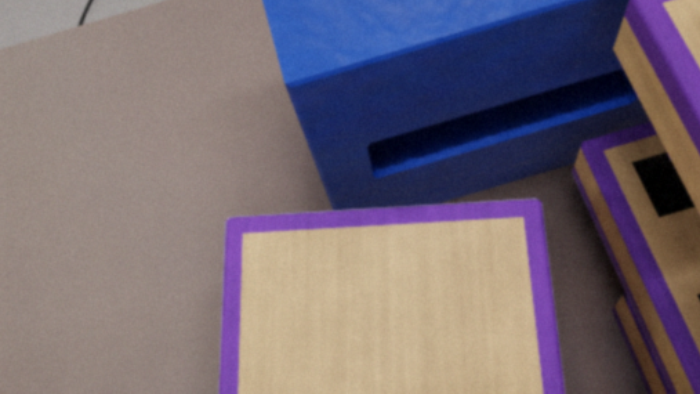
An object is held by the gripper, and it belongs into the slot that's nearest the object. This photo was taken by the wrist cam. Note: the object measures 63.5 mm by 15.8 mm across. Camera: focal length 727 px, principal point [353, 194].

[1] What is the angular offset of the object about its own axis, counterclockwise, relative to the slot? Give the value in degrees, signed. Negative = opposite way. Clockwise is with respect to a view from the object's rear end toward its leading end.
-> 0
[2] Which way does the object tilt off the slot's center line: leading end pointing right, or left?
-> Right
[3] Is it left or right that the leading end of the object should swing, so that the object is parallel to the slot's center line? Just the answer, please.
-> Left
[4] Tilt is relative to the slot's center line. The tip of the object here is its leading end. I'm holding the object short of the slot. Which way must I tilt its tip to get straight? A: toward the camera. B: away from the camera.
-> B
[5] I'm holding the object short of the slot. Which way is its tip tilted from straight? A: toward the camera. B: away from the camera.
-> A
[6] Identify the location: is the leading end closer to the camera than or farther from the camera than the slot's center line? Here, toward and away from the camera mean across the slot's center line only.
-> Closer
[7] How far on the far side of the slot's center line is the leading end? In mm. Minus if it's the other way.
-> -14.0
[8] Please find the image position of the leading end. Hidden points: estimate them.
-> [382, 218]
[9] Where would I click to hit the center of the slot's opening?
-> [507, 122]
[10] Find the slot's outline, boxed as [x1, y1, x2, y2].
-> [366, 59, 653, 179]
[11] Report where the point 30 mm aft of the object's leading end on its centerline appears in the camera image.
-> [388, 364]
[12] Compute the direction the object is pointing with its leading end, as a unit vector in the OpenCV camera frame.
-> [-0.03, -0.94, 0.35]
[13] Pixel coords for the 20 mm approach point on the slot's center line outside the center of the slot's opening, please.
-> [538, 197]
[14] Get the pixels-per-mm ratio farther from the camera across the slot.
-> 2.0
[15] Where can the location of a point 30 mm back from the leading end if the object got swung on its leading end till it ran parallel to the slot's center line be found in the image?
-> [425, 356]
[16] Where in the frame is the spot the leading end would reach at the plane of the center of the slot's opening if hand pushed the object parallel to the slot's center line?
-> [360, 146]
